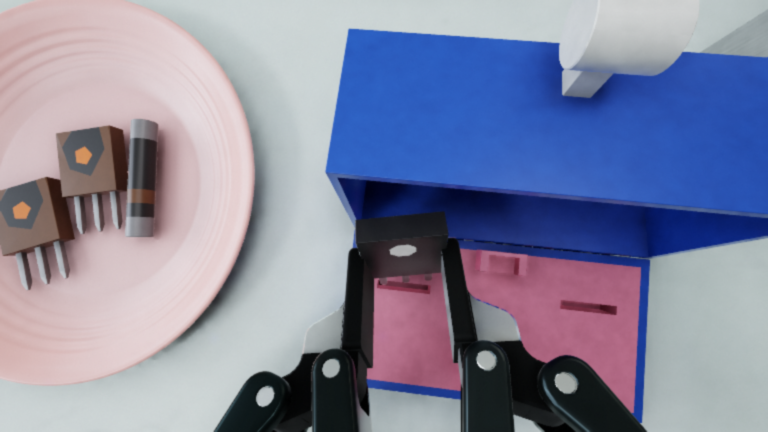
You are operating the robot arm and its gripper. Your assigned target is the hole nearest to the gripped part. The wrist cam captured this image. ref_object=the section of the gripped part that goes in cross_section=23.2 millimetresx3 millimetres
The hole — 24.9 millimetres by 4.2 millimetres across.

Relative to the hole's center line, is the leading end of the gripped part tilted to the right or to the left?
right
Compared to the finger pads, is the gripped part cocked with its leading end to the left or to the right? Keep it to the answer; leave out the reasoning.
left
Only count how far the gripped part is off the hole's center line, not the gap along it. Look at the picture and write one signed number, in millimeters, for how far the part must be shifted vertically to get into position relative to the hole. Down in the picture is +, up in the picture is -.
+3 mm
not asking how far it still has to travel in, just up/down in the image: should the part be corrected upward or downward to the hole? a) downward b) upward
a
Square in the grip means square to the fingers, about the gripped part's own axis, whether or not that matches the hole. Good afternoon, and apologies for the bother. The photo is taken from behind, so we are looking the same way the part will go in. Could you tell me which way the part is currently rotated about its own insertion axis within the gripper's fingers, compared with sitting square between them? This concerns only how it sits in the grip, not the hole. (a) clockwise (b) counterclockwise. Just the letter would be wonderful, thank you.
b
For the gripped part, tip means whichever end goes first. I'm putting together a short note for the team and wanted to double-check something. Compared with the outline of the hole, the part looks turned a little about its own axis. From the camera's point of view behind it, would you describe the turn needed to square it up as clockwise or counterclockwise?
Clockwise
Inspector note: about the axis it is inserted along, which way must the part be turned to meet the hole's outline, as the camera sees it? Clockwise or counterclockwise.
clockwise
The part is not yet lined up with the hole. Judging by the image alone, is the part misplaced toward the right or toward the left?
Toward the right
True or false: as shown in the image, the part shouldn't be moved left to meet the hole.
False
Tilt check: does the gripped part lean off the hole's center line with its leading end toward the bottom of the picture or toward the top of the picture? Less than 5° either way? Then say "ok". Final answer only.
down
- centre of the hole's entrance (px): [403, 286]
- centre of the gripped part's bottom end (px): [406, 281]
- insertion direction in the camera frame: [0.05, 0.08, 1.00]
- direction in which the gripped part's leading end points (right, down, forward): [0.09, 0.50, 0.86]
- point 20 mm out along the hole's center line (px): [404, 293]
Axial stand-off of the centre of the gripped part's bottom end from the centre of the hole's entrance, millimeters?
Can't tell exactly from nearly end-on: roughly 0 to 17 mm. A look from the side would help.
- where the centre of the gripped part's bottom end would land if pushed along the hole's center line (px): [406, 281]
